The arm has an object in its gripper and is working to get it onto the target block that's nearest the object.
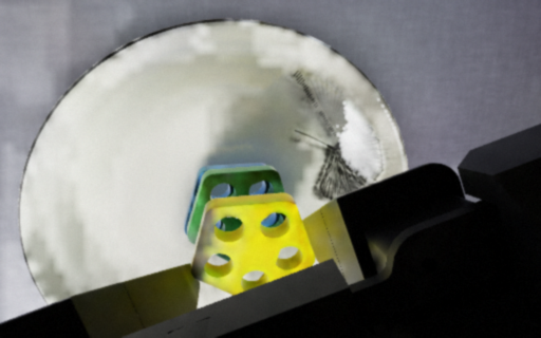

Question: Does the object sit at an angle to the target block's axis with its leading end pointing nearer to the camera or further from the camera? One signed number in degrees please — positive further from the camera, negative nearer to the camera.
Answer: -4
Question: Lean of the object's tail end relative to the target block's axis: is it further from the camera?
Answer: yes
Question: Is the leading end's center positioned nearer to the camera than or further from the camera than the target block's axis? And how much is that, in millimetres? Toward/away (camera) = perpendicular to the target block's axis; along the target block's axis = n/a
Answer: further, 3.3 mm
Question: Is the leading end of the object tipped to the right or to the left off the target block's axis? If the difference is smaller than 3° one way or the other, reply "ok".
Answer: right
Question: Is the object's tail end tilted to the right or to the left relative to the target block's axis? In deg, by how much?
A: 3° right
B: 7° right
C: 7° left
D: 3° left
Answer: C
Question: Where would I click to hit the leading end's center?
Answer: (252, 241)
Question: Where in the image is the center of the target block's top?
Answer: (242, 217)
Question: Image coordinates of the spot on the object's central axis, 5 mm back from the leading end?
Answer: (253, 248)
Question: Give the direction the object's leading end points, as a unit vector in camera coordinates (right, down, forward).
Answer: [-0.15, -0.40, 0.90]
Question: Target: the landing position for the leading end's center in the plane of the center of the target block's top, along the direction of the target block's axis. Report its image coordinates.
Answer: (244, 223)
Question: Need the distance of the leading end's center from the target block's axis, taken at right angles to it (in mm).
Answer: 3.3 mm
